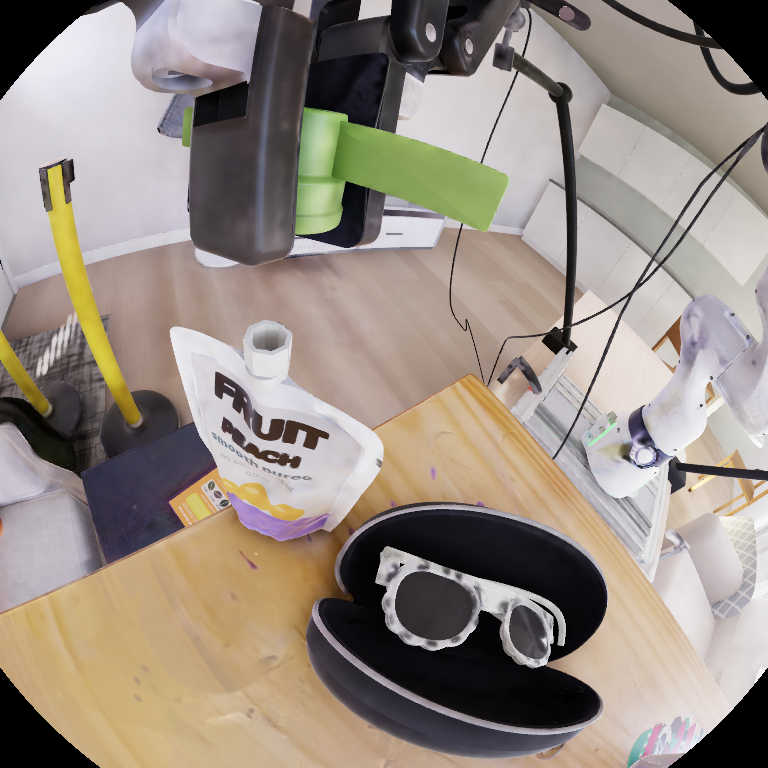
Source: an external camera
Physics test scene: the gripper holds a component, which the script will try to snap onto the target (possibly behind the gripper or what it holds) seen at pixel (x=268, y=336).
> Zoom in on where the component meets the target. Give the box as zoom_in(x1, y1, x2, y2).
zoom_in(120, 20, 540, 440)
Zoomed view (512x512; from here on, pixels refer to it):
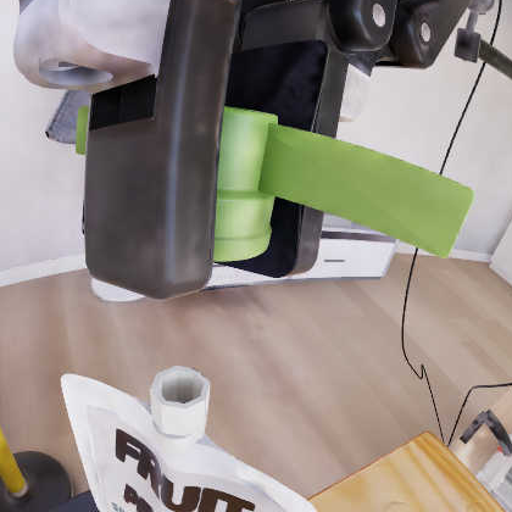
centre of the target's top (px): (180, 385)
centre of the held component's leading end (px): (207, 239)
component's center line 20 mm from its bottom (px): (229, 107)
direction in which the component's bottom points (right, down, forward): [-0.25, 0.66, 0.71]
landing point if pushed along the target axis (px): (191, 395)

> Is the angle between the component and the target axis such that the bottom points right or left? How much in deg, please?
right, 1°

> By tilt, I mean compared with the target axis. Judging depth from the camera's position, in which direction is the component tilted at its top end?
Away from the camera's position

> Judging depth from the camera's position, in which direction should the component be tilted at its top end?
Toward the camera's position

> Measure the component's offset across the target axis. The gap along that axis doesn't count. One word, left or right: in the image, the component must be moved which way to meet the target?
left

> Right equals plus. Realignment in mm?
-2.3 mm

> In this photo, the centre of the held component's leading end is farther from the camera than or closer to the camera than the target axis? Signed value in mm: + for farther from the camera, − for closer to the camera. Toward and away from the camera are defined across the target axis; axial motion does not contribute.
-2.6

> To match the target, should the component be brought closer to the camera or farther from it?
Farther
